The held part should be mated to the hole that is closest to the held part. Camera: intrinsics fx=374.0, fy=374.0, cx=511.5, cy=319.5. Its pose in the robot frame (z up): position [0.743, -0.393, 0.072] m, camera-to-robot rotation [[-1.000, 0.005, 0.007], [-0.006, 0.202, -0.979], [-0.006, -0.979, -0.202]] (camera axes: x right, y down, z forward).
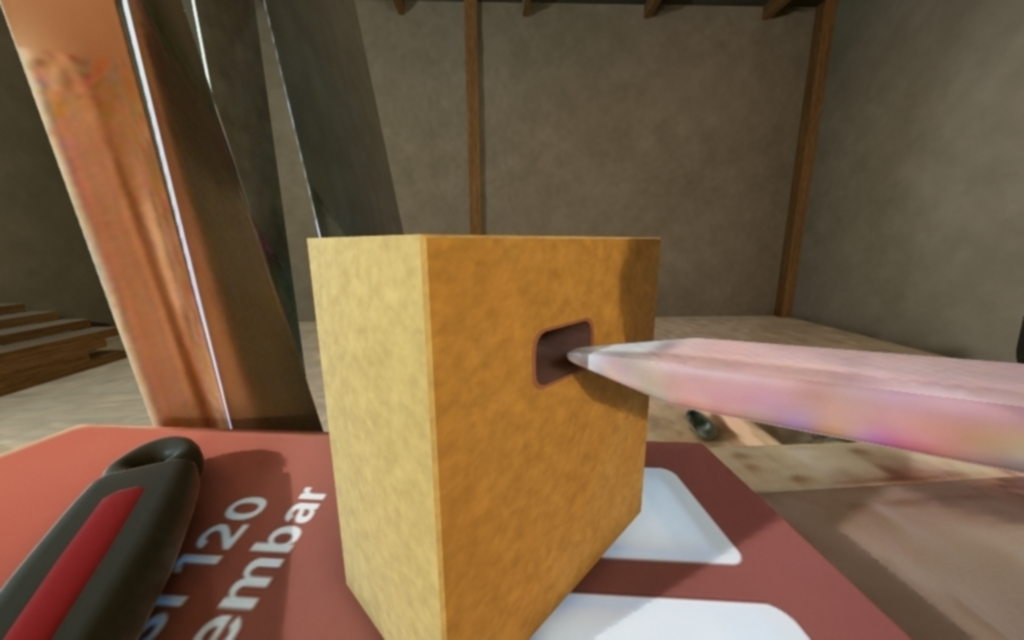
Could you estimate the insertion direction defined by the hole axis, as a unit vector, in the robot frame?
[0.73, -0.69, 0.00]
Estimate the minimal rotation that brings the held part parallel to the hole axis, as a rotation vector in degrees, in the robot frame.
[-3, -3, -4]
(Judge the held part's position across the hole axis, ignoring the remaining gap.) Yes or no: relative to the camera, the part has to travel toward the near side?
No
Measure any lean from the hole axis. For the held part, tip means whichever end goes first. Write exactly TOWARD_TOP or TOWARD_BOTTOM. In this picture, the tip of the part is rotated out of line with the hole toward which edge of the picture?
TOWARD_BOTTOM
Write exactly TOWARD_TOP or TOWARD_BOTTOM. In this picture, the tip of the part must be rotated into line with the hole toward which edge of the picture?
TOWARD_TOP
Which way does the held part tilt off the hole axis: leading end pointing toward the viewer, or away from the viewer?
toward
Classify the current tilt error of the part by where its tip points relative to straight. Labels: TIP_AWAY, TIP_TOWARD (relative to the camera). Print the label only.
TIP_TOWARD
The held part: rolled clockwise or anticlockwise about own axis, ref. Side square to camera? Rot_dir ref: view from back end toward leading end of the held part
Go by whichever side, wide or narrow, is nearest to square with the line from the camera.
anticlockwise
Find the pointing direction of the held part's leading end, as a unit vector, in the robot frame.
[0.77, -0.63, -0.07]
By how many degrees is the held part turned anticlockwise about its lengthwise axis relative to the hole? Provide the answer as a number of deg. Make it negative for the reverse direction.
2
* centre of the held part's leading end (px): [570, 354]
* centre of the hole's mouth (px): [565, 351]
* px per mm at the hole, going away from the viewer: 2.7
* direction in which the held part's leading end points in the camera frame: [-0.77, -0.06, 0.64]
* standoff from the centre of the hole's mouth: 0.0027 m
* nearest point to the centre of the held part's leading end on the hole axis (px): [576, 354]
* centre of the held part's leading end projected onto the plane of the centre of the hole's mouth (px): [559, 351]
